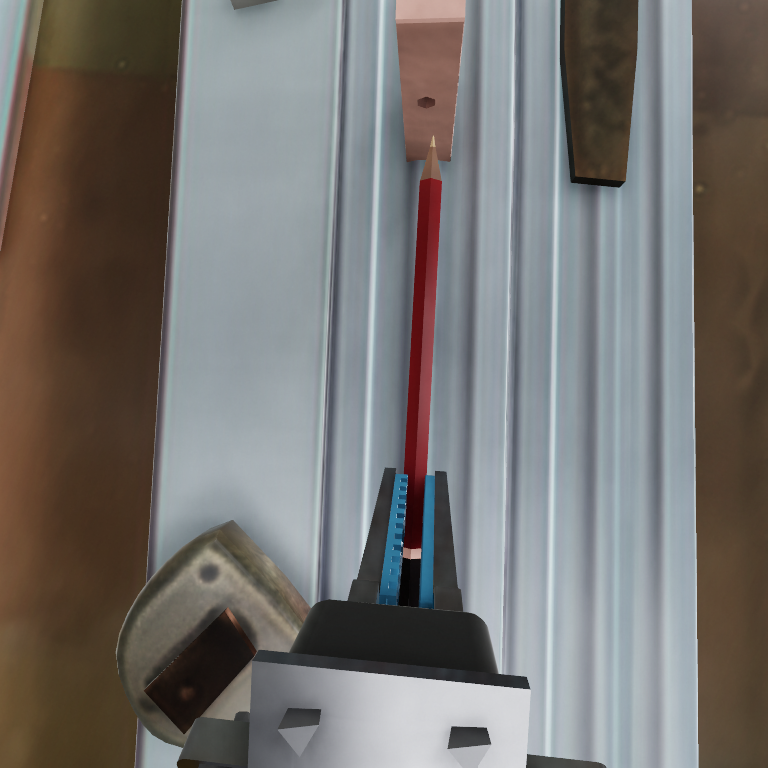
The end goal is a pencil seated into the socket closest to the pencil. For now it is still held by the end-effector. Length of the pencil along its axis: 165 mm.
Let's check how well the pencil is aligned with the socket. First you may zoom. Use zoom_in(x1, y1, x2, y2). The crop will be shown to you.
zoom_in(340, 60, 510, 230)
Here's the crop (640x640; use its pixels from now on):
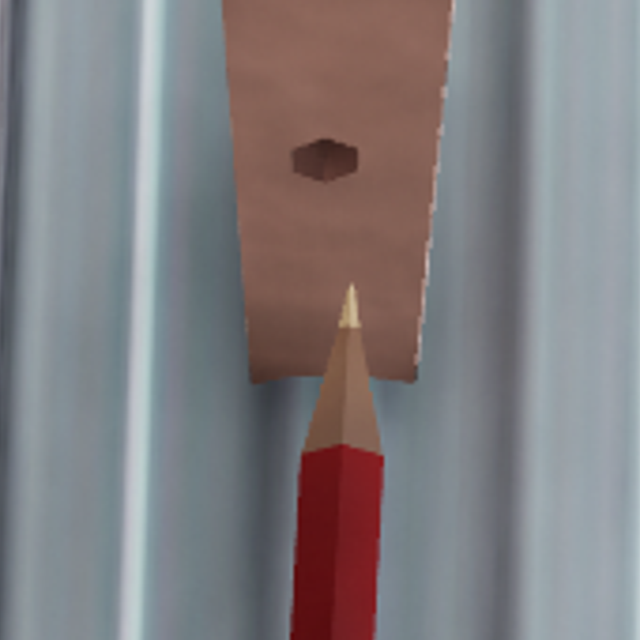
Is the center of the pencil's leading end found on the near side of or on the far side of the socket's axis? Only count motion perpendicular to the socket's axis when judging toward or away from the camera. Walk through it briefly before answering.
Leading end at (351, 286), socket at (324, 160)
Gap along the axis ≈ 12.5 mm
Pushed straight in, it lands at (355, 146)
Its miss has a component of 13.5 px to the near side
Scale that way ≈ 6.95 px/mm
Offset = 13.5 / 6.95 = 1.9 mm
So: Near side
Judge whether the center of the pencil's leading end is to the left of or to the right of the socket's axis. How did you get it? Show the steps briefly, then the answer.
Leading end at (351, 286), socket at (324, 160)
Gap along the axis ≈ 12.5 mm
Pushed straight in, it lands at (355, 146)
Its miss has a component of 30.5 px right
Scale that way ≈ 11.44 px/mm
Offset = 30.5 / 11.44 = 2.7 mm
So: Right
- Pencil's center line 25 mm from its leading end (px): (336, 568)
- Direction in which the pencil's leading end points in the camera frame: [0.06, -1.00, 0.06]
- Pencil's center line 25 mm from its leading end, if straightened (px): (341, 569)
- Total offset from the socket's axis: 3.3 mm
